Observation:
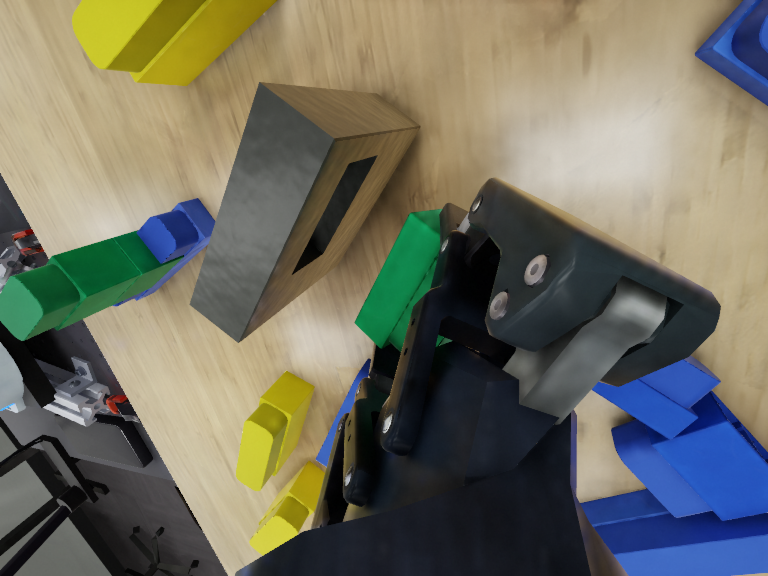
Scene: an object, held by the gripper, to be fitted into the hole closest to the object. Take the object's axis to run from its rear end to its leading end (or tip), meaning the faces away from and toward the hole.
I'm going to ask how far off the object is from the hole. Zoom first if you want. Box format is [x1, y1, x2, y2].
[170, 50, 470, 350]
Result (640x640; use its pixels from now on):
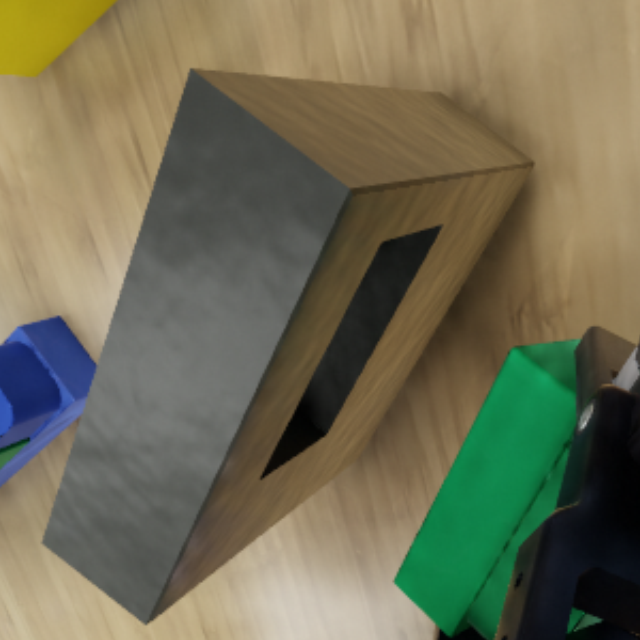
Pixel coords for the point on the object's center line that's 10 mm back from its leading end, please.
x=520, y=491
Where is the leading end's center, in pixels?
x=488, y=463
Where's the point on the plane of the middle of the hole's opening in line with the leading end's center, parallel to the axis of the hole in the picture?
x=347, y=356
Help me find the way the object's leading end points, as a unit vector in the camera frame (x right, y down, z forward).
[-0.69, -0.62, 0.36]
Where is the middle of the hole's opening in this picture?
x=349, y=355
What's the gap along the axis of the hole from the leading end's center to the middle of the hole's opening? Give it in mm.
39.5 mm
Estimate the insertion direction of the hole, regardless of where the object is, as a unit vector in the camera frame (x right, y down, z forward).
[-0.79, -0.61, 0.03]
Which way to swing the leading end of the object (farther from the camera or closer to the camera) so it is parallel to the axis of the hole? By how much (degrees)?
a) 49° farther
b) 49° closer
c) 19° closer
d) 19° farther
c
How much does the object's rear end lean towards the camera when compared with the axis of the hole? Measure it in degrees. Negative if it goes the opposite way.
19
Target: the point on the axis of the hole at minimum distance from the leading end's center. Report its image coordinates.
x=489, y=462
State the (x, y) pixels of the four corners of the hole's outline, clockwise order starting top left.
x=381, y=242, x=444, y=223, x=326, y=435, x=258, y=481
